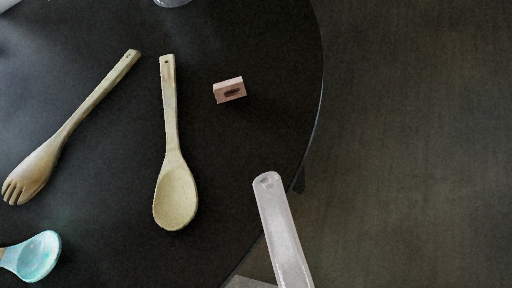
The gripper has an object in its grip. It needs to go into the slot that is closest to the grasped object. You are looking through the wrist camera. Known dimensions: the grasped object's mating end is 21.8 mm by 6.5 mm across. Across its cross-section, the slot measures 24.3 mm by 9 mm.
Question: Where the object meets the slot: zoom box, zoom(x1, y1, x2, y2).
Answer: zoom(120, 48, 360, 288)
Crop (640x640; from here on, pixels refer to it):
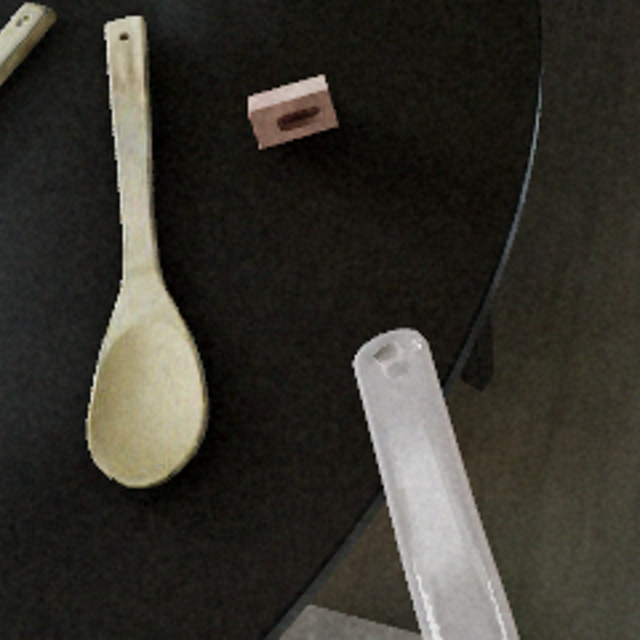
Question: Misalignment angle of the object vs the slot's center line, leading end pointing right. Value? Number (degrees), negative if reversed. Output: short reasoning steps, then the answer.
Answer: Leading end at (386,339)
50 mm back along its center line: (416,444)
If it were straight, that would be at (413,441)
The difference has a component of 2.1 px right
At about 4.16 px/mm, that's 2.1 / 4.16 = 0.5 mm
Its tail end leans asin(0.5 / 50) = 1° that way, so its leading end points left
Answer: -1
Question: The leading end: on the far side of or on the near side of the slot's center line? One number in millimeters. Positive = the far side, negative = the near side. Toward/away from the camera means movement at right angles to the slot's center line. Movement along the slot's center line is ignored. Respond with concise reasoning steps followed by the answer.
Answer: Leading end at (386,339), slot at (299,119)
Gap along the axis ≈ 242.8 mm
Pushed straight in, it lands at (324,112)
Its miss has a component of 1.6 px to the near side
Scale that way ≈ 1.86 px/mm
Offset = 1.6 / 1.86 = 0.9 mm
Answer: -0.9
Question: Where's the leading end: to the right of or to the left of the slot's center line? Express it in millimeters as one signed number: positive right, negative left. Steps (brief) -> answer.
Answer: Leading end at (386,339), slot at (299,119)
Gap along the axis ≈ 242.8 mm
Pushed straight in, it lands at (324,112)
Its miss has a component of 25.3 px right
Scale that way ≈ 1.91 px/mm
Offset = 25.3 / 1.91 = 13.2 mm
Answer: 13.2
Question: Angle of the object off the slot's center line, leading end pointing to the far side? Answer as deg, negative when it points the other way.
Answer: -1
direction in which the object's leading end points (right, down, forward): [-0.12, -0.43, 0.90]
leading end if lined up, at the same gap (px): (341,352)
